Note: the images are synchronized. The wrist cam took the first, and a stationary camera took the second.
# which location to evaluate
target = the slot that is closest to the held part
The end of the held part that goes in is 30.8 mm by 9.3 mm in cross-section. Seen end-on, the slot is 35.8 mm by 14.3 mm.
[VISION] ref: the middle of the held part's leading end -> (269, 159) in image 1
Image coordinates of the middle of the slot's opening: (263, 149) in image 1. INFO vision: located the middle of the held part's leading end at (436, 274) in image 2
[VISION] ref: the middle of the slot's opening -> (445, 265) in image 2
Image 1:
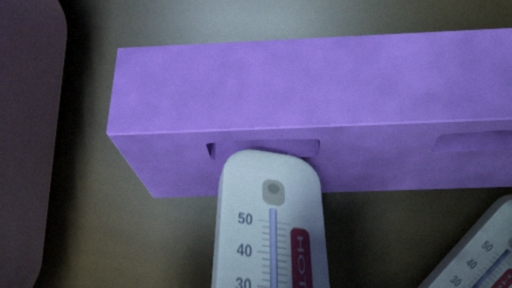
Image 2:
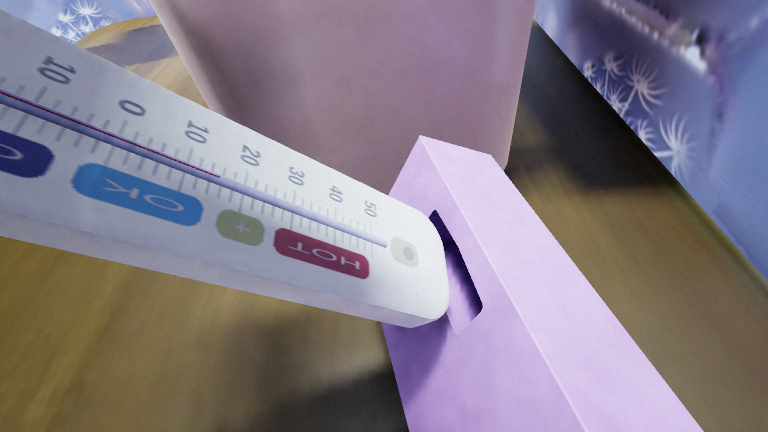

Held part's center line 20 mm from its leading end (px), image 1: (270, 211)
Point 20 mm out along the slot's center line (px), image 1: (264, 208)
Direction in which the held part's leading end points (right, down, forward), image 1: [0.01, -0.75, 0.66]
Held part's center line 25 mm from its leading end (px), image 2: (364, 248)
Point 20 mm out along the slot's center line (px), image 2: (381, 258)
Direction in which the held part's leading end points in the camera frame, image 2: [0.75, 0.33, 0.57]
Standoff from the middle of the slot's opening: 0.003 m
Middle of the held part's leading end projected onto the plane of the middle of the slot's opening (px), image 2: (445, 274)
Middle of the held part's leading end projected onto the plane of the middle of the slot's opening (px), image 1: (269, 151)
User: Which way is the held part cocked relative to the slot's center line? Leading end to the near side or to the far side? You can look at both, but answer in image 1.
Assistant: Far side
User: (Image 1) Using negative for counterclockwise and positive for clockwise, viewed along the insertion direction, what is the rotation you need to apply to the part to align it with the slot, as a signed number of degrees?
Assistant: -17°
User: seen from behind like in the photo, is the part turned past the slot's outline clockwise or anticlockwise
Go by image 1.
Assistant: clockwise
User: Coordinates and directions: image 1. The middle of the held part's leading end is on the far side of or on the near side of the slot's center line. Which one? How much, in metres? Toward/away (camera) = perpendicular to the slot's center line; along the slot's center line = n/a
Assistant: 0.002 m to the far side
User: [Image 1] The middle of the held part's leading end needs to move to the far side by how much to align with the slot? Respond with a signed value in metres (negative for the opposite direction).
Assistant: -0.002
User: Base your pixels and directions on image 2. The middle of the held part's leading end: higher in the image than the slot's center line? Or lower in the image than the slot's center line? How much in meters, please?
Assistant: 0.002 m lower
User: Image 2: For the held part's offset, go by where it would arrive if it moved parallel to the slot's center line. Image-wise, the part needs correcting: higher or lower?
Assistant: Higher
